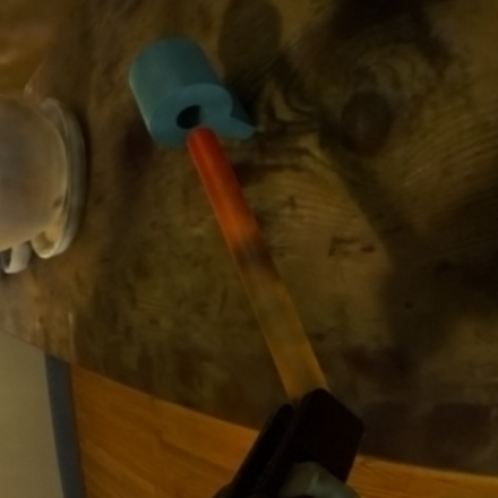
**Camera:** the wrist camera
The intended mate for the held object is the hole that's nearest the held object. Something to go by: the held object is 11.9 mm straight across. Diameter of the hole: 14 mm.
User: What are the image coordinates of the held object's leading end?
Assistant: (199, 134)
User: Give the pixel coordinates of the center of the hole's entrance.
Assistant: (191, 117)
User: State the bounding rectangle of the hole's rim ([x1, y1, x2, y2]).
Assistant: [176, 104, 207, 129]
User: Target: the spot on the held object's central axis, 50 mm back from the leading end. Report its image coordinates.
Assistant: (244, 239)
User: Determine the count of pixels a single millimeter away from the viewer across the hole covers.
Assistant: 1.5
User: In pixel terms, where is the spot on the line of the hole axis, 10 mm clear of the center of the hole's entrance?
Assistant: (200, 133)
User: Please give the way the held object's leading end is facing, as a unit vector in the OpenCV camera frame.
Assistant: [-0.29, -0.76, 0.59]
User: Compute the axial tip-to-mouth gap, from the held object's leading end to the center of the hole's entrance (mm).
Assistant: 12.4 mm
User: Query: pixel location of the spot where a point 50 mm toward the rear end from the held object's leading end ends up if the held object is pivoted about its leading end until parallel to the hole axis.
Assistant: (250, 238)
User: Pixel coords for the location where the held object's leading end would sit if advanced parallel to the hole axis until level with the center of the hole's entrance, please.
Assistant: (188, 113)
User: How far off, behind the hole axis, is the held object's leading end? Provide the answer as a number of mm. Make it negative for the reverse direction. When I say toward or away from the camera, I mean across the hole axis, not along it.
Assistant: -3.2
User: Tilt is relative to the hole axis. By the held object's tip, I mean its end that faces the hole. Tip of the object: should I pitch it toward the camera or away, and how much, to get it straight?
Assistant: Toward, 2°
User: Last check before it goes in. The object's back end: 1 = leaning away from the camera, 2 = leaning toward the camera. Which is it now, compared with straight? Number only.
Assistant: 2
